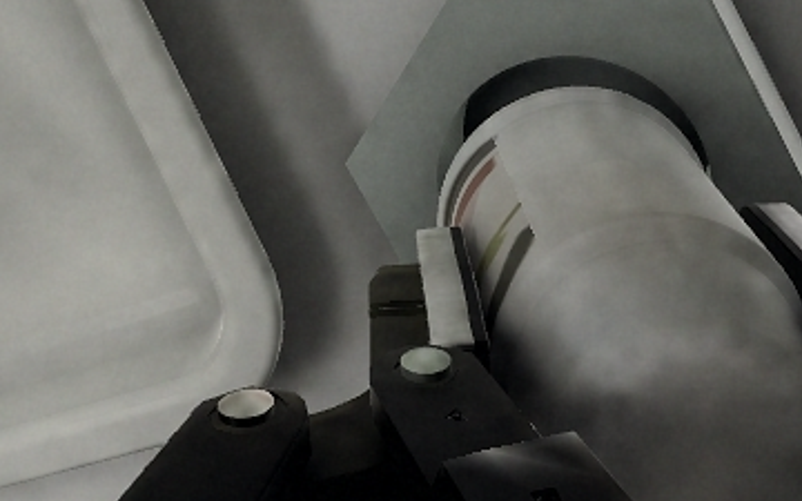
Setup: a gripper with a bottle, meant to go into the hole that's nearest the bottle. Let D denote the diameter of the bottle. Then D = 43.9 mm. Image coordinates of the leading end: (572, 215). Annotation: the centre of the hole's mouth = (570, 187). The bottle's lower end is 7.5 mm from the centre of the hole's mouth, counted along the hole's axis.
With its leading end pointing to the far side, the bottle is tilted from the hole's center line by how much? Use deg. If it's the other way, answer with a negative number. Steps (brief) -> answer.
Leading end at (572, 215)
50 mm back along its center line: (649, 365)
If it were straight, that would be at (530, 379)
The difference has a component of 38.8 px to the near side
At about 7.22 px/mm, that's 38.8 / 7.22 = 5.4 mm
Its back end leans asin(5.4 / 50) = 6° that way, so its leading end points to the far side
=> 6
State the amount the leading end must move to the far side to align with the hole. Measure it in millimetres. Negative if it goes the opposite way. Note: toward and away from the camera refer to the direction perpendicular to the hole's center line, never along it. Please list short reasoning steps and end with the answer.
Leading end at (572, 215), hole at (570, 187)
Gap along the axis ≈ 7.5 mm
Pushed straight in, it lands at (576, 197)
Its miss has a component of 8.3 px to the far side
Scale that way ≈ 5.48 px/mm
Offset = 8.3 / 5.48 = 1.5 mm
=> -1.5
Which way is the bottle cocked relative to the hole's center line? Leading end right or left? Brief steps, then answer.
Leading end at (572, 215)
50 mm back along its center line: (649, 365)
If it were straight, that would be at (530, 379)
The difference has a component of 111.9 px right
At about 8.48 px/mm, that's 111.9 / 8.48 = 13.2 mm
Its back end leans asin(13.2 / 50) = 15° that way, so its leading end points left
=> left
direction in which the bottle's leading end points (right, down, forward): [-0.04, -0.24, 0.97]
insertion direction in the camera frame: [0.24, -0.28, 0.93]
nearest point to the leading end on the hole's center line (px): (565, 204)
